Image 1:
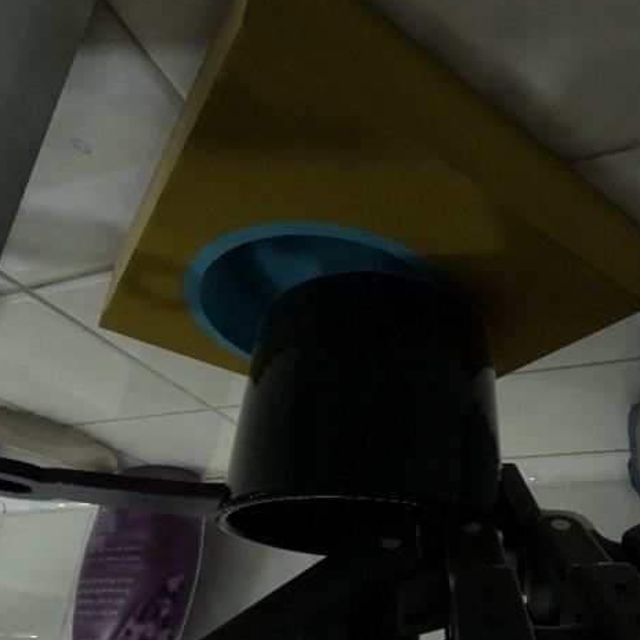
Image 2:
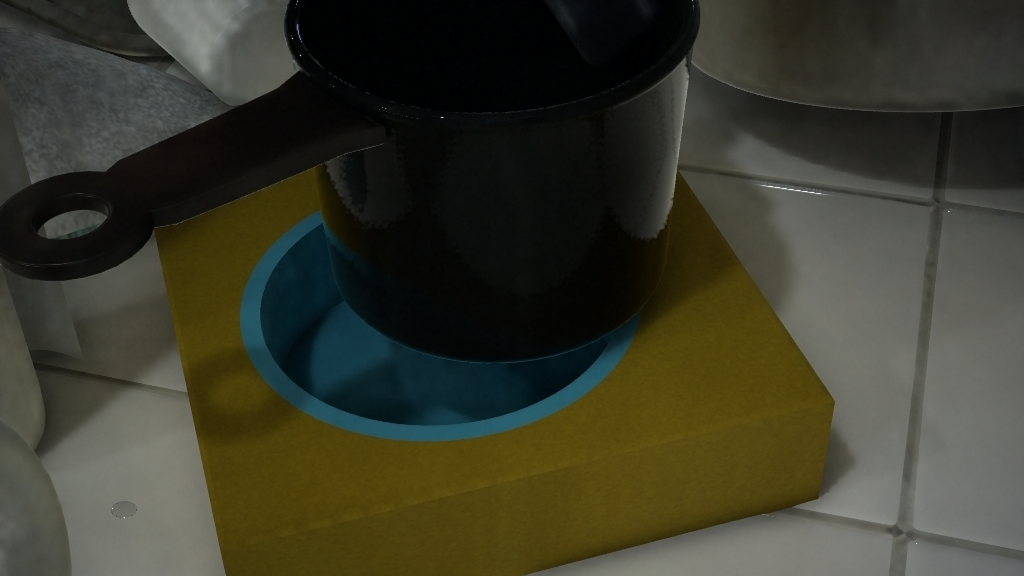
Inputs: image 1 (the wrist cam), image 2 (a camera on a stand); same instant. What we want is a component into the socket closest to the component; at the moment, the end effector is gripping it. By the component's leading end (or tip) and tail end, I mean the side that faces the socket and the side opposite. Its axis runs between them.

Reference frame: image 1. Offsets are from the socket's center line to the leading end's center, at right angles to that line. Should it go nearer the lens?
Yes

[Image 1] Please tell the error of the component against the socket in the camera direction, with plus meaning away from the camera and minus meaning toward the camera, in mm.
+2.7 mm

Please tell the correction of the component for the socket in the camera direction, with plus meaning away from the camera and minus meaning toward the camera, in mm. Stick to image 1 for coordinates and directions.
-2.7 mm

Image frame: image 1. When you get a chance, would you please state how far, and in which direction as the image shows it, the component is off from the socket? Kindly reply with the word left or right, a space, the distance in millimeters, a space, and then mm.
right 14.8 mm

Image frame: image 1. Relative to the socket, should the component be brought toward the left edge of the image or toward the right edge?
It should be brought toward the left edge.

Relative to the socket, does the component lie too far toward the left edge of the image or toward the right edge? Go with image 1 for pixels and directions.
It lies too far toward the right edge.
